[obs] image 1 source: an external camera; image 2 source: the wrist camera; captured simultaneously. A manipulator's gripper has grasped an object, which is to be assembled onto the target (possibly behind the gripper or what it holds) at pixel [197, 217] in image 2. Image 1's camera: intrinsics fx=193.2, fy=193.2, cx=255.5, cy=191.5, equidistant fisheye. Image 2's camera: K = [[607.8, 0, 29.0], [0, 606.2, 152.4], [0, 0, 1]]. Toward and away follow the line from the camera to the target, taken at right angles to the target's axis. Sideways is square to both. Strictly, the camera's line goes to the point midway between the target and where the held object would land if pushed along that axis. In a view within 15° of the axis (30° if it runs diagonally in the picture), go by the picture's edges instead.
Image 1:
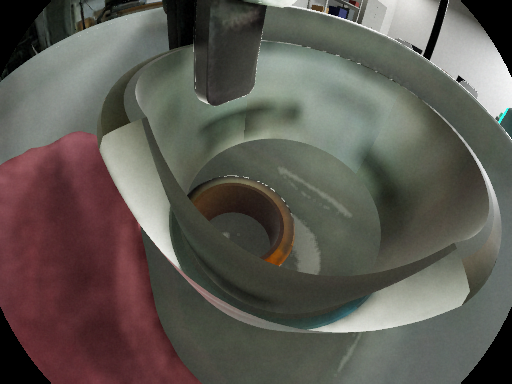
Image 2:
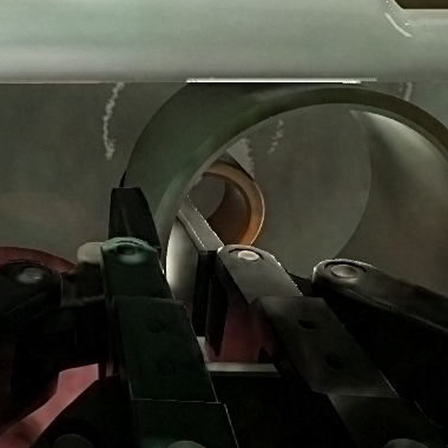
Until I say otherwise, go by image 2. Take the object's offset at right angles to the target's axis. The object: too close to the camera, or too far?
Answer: Too close
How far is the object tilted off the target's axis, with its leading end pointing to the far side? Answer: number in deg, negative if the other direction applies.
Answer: +3
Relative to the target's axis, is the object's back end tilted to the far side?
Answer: No
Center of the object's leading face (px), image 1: [293, 201]
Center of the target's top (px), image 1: [236, 219]
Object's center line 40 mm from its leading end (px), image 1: [333, 95]
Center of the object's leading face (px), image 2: [253, 191]
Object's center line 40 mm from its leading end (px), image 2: [305, 247]
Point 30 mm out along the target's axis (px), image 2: [225, 262]
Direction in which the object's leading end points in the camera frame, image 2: [0.01, -0.30, 0.95]
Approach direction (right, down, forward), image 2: [-0.02, -0.35, 0.94]
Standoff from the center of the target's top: 10.2 mm
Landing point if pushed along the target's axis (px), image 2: [242, 179]
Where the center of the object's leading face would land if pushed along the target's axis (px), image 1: [286, 215]
